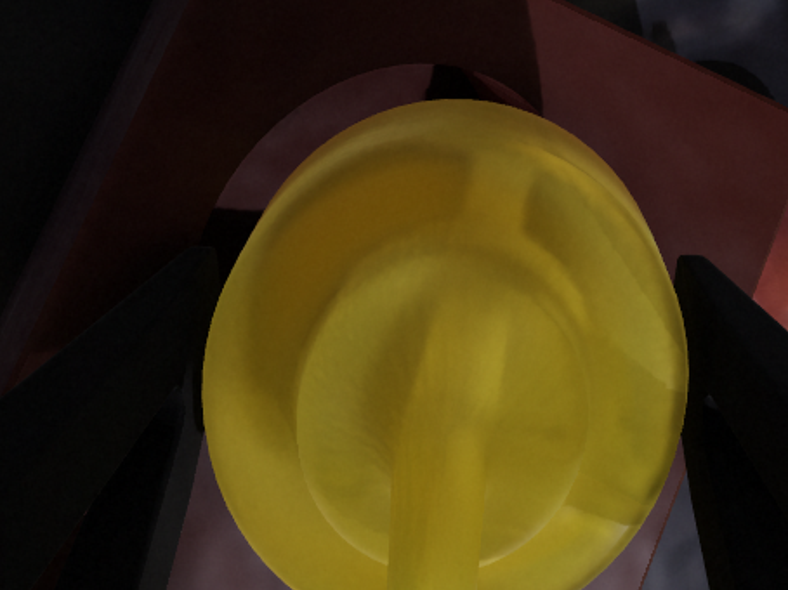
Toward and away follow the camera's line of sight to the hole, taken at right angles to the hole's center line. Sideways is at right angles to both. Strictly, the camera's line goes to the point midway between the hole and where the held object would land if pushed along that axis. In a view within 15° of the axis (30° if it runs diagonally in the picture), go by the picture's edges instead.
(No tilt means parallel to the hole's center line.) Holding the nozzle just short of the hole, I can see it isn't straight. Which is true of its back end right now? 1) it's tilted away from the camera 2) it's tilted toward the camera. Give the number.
2
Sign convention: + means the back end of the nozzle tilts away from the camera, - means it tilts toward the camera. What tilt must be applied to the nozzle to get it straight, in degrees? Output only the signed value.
+14
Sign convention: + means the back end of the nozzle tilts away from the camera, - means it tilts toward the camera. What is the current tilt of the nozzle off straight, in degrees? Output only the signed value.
-14
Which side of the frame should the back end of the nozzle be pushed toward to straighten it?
Right
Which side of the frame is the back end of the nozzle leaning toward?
Left
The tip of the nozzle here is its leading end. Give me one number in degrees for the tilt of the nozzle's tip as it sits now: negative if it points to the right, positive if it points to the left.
-17°
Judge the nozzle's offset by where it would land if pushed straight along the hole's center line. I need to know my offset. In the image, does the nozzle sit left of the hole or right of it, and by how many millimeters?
Right of it, 2 mm
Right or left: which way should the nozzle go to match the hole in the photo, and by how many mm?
Left, 2 mm
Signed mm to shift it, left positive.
2 mm
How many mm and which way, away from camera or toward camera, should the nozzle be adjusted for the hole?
2 mm toward the camera.
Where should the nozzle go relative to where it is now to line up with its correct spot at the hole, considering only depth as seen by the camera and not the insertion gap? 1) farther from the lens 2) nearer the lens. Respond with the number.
2
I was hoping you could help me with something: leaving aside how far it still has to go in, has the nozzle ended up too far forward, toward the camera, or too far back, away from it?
back
